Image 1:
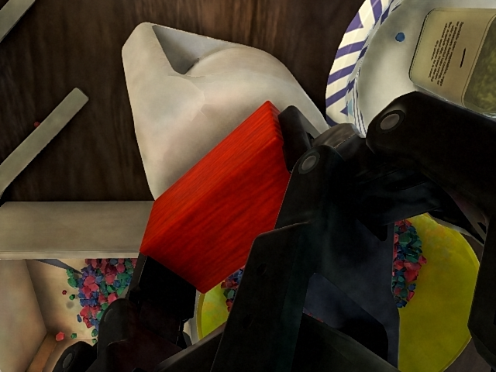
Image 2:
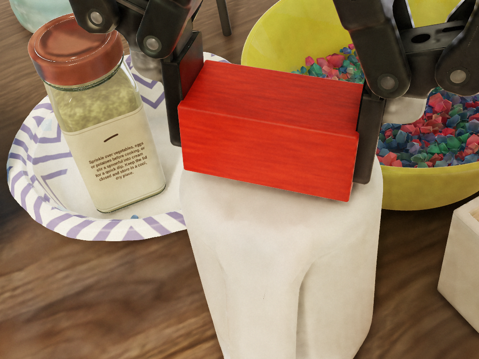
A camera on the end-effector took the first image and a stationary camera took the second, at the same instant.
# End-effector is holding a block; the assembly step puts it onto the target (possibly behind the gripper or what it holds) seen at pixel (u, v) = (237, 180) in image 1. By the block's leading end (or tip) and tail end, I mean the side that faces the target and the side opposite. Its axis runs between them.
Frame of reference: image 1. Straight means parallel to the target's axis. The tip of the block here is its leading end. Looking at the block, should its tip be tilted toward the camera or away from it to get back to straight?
away

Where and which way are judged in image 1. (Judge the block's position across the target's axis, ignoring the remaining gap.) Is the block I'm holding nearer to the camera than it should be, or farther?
It's nearer than it should be.

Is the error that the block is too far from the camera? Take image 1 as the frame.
No

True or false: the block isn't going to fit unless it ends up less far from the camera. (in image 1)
False

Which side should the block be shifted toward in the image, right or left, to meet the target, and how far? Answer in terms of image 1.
Right, 1.1 mm

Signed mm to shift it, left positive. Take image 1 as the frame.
-1.1 mm

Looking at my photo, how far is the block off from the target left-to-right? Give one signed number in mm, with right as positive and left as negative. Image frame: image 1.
-1.1 mm
